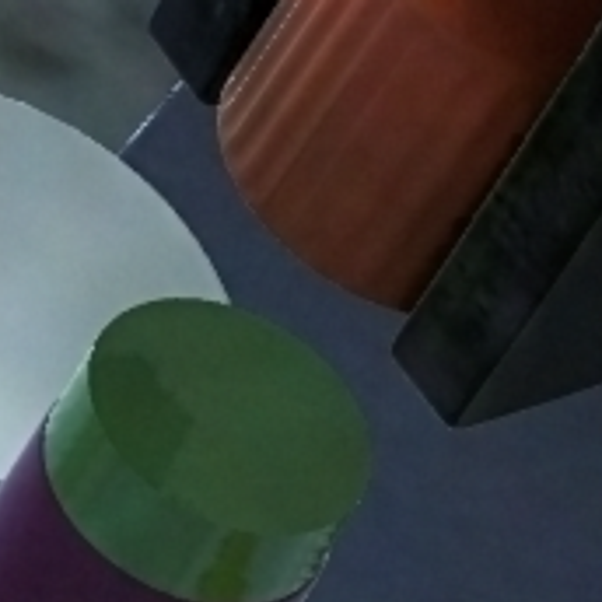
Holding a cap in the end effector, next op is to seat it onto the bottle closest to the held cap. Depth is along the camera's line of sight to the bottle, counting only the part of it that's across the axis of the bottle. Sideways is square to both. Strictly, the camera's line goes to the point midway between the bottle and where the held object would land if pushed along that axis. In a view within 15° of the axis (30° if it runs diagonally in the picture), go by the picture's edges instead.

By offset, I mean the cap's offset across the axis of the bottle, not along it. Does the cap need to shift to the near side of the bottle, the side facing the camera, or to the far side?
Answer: near
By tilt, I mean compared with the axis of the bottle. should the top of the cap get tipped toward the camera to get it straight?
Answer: yes
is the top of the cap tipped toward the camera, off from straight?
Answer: no
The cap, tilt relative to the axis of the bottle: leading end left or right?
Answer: Left
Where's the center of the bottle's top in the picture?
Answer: [231, 415]
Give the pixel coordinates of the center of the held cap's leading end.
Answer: [380, 182]
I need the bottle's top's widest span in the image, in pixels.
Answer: 309 px
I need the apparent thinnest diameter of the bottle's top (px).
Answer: 206 px
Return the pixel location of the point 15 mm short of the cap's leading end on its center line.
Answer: [488, 27]
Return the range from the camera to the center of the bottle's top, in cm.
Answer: 57.6 cm
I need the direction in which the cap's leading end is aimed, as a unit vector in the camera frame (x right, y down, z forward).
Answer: [-0.43, 0.62, 0.66]
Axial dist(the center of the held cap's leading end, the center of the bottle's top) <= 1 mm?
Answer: No
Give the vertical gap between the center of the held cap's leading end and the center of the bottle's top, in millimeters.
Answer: 22.2 mm
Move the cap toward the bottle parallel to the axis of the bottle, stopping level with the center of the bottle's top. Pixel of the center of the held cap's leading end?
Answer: [245, 400]
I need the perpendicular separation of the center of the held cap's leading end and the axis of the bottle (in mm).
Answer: 2.0 mm
